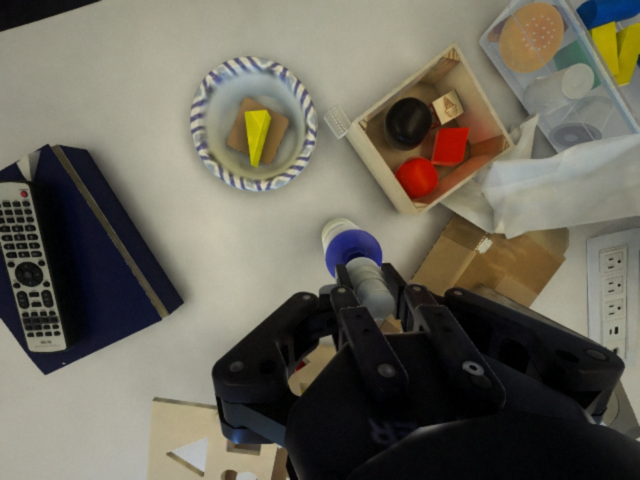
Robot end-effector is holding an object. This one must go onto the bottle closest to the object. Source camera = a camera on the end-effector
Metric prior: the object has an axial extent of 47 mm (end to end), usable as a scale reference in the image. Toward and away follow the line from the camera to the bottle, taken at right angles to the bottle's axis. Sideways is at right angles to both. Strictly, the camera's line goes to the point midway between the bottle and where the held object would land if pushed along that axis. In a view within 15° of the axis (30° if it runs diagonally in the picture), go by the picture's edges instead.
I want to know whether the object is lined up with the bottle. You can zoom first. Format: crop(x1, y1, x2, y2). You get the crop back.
crop(320, 240, 420, 340)
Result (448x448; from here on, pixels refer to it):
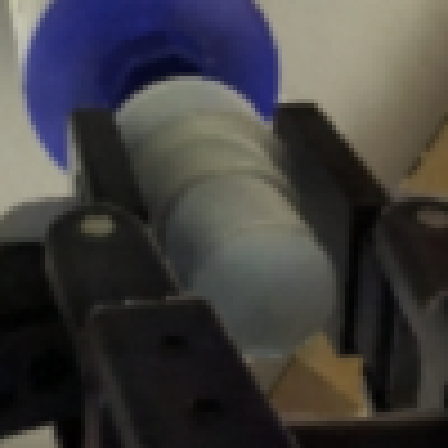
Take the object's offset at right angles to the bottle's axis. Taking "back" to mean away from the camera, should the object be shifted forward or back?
forward
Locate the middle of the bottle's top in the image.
(167, 106)
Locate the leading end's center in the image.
(184, 159)
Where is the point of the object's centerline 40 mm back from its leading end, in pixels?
(245, 263)
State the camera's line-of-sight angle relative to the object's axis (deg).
21°
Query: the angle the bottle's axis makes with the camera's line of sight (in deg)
19°
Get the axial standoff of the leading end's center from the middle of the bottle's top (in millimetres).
22 mm
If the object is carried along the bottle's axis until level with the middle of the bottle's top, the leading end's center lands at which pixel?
(161, 120)
